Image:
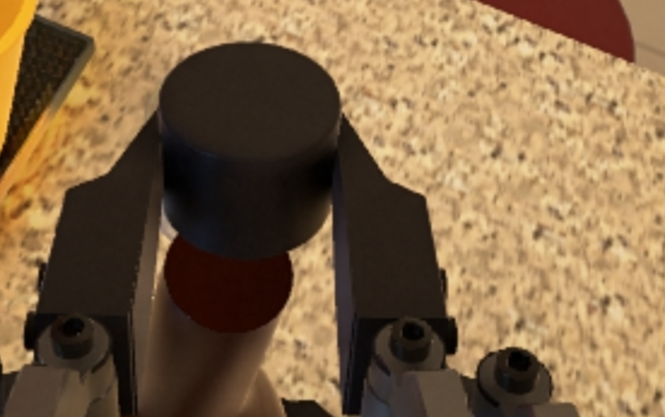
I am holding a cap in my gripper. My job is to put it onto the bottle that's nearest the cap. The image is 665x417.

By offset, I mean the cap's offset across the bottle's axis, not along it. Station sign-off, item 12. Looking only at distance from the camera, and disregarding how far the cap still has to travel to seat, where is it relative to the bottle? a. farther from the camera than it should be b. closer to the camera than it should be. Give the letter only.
b
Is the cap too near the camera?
Yes
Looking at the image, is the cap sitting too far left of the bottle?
Yes
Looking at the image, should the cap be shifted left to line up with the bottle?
No
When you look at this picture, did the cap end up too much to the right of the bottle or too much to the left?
left
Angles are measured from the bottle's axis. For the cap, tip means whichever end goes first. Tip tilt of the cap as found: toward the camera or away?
As found, the tip is tilted 11° toward the camera.
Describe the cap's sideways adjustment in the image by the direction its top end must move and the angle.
Right, 12°
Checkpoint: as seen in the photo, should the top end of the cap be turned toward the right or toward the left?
right
